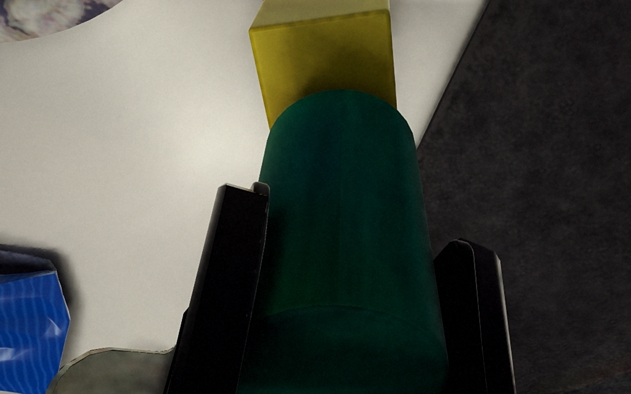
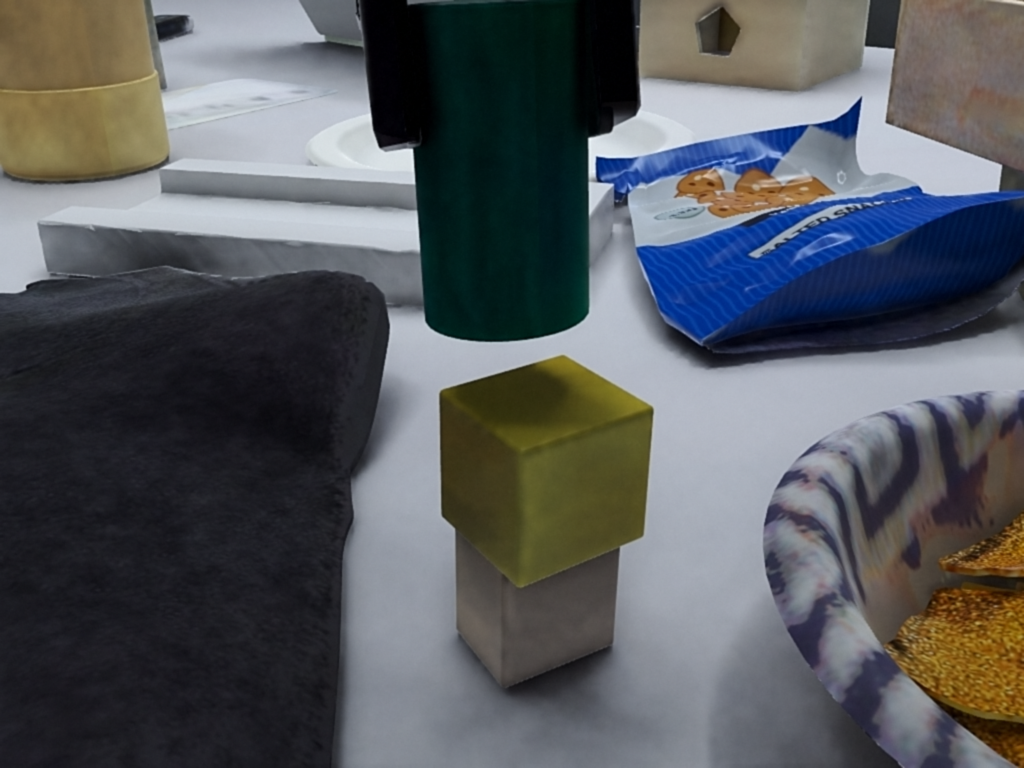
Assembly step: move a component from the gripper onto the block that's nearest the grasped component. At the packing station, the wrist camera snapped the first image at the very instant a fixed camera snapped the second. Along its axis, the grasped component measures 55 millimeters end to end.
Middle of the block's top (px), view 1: (326, 84)
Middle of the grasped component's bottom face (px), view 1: (340, 152)
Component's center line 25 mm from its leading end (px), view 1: (338, 234)
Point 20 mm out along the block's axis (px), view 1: (323, 128)
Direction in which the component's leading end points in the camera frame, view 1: [0.04, -0.63, 0.77]
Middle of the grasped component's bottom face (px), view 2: (507, 316)
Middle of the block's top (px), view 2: (544, 397)
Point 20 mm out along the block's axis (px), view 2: (544, 296)
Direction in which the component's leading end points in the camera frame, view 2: [0.05, 0.93, 0.37]
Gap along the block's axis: 14 mm
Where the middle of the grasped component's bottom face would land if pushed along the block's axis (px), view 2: (508, 382)
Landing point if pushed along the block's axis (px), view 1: (341, 121)

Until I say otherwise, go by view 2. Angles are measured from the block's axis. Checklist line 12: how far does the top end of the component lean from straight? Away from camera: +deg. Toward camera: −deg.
4°

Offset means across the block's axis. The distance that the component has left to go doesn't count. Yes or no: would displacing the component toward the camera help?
Yes

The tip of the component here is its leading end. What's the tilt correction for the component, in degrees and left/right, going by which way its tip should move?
2° left

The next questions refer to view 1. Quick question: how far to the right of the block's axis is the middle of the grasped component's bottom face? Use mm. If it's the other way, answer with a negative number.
4

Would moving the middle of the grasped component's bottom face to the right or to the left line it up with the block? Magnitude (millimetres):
4 mm left
